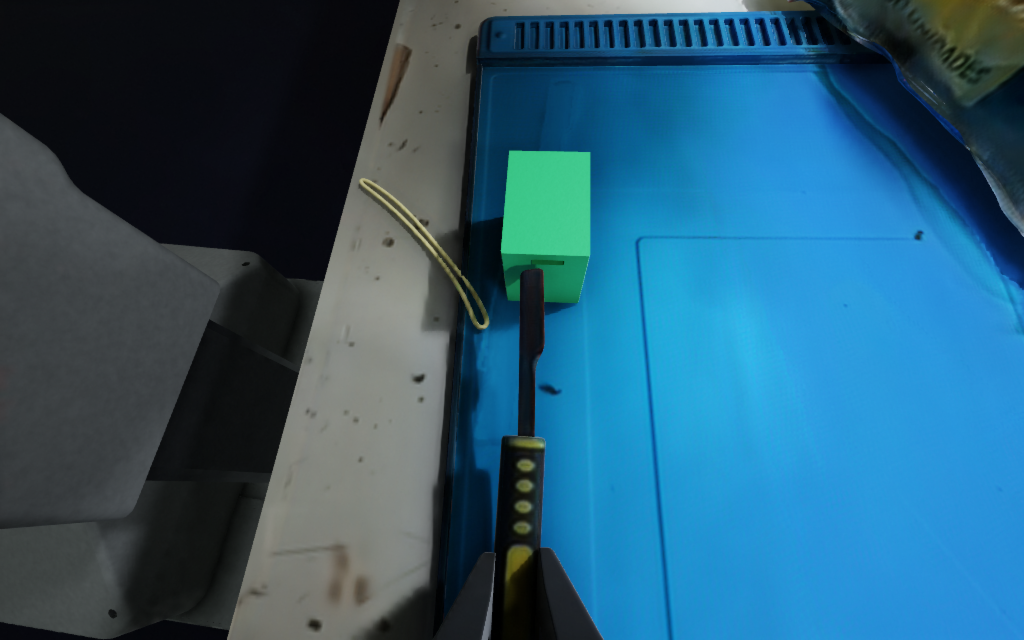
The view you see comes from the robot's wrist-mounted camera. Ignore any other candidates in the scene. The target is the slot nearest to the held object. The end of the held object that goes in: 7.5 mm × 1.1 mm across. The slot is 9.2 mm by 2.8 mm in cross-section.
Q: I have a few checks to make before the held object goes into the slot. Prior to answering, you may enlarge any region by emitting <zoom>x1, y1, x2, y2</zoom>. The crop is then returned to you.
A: <zoom>450, 230, 600, 380</zoom>
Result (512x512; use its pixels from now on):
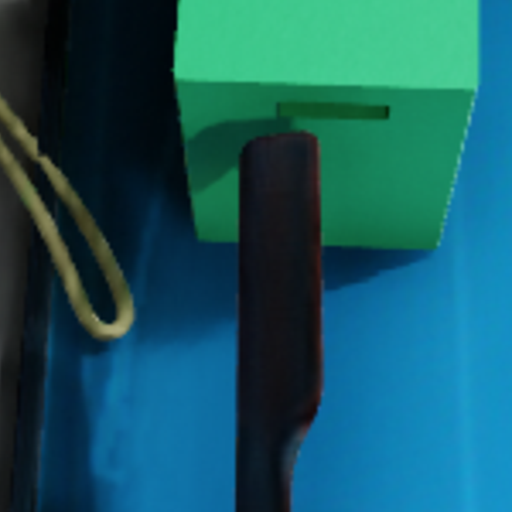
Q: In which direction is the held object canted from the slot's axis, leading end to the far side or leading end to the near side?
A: near side
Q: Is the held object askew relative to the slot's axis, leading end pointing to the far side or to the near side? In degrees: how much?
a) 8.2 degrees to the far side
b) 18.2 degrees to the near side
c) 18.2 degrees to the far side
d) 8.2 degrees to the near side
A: d
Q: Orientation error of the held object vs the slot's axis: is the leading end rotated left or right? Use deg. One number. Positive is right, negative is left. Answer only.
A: +0.1
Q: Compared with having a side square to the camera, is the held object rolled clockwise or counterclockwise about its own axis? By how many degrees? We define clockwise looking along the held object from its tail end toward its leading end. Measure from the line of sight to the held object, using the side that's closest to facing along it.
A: clockwise, 1.1 degrees
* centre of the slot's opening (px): (332, 110)
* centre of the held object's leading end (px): (282, 130)
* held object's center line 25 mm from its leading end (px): (266, 442)
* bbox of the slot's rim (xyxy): [275, 101, 389, 120]
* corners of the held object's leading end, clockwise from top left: (245, 126), (320, 130), (320, 135), (244, 130)
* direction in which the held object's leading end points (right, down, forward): [0.06, -0.97, 0.22]
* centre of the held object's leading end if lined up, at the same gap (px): (331, 135)
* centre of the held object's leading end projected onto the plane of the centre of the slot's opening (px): (284, 105)
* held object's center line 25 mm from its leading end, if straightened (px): (266, 432)
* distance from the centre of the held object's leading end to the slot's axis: 3.9 mm
